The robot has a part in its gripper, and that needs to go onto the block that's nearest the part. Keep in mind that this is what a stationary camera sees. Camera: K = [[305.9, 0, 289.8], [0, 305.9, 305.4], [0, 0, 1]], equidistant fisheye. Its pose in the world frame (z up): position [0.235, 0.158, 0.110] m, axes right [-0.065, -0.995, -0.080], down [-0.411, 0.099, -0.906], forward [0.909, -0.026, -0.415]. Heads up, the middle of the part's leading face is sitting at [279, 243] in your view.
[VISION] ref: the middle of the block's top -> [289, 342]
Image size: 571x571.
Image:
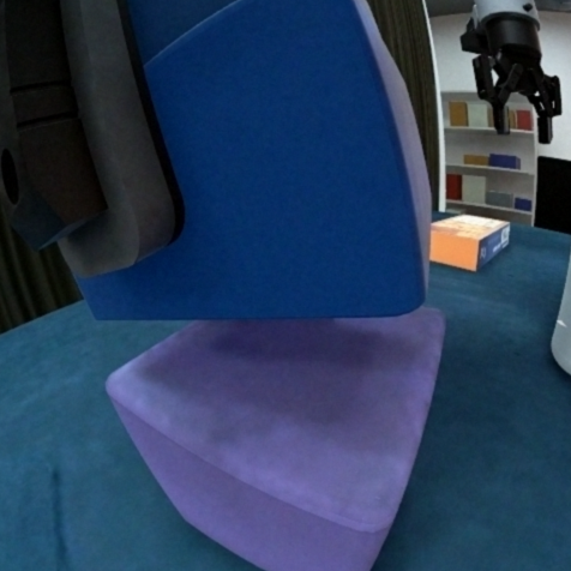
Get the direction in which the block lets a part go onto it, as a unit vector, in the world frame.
[0.00, 0.00, -1.00]
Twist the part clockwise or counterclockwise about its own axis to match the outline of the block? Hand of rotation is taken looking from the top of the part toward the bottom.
Clockwise
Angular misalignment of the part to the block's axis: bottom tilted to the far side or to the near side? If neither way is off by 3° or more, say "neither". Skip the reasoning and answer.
neither
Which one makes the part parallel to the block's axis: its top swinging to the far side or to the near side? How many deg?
0°
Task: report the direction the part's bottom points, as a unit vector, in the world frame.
[0.00, -0.20, -0.98]
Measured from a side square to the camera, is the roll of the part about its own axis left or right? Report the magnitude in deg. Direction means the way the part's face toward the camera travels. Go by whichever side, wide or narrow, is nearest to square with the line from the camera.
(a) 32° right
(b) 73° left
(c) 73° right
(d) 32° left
d
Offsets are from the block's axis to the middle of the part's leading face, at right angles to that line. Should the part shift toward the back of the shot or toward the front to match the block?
Toward the front
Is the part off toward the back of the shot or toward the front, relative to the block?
Toward the back
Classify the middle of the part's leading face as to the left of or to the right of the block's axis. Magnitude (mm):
Left, 0.2 mm
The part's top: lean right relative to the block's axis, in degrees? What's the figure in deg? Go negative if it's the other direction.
-11
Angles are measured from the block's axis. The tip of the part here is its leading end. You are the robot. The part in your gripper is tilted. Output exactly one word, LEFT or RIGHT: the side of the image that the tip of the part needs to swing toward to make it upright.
LEFT
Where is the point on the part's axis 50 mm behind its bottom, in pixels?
[212, 32]
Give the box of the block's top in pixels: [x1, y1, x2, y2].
[101, 280, 445, 520]
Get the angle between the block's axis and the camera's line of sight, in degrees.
59°
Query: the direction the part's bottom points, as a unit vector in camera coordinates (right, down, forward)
[0.27, 0.87, 0.41]
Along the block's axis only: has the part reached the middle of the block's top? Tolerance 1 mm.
No
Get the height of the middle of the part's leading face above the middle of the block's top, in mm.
24.2 mm
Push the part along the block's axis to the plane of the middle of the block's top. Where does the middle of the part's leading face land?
[288, 339]
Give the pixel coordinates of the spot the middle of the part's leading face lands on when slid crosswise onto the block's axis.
[280, 244]
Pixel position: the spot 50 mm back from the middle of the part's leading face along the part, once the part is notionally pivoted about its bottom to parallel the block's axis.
[259, 23]
